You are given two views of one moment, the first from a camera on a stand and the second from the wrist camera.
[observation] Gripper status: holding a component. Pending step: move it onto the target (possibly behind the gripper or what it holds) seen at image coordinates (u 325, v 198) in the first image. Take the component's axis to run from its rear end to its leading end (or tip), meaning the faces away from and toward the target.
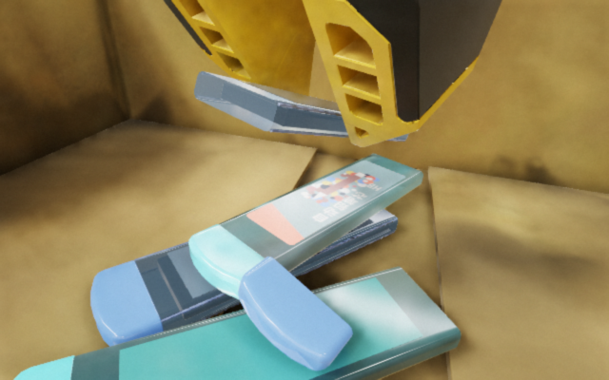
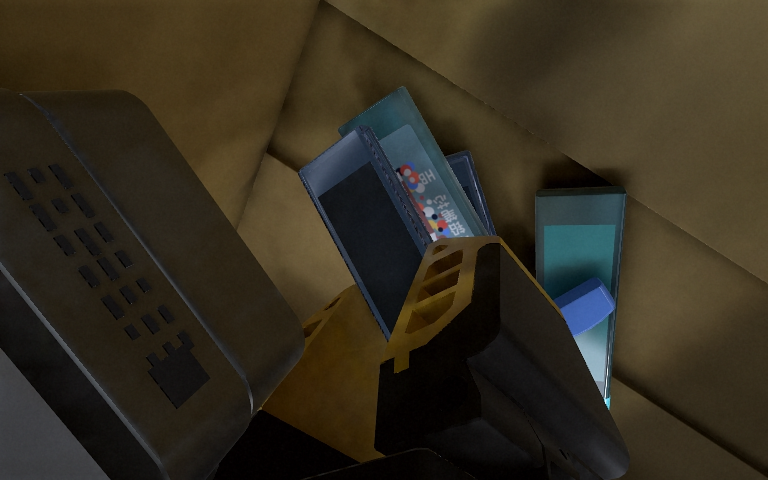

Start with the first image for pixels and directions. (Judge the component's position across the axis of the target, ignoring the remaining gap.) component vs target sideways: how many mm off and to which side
2.8 mm, left
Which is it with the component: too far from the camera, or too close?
Too far from the camera, 5.8 mm.
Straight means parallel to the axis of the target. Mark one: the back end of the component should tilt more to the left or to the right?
left
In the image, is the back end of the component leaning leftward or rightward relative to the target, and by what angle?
Rightward, 13°
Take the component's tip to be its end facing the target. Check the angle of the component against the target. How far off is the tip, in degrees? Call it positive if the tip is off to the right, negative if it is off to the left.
-13°
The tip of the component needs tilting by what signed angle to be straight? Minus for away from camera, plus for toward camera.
-12°
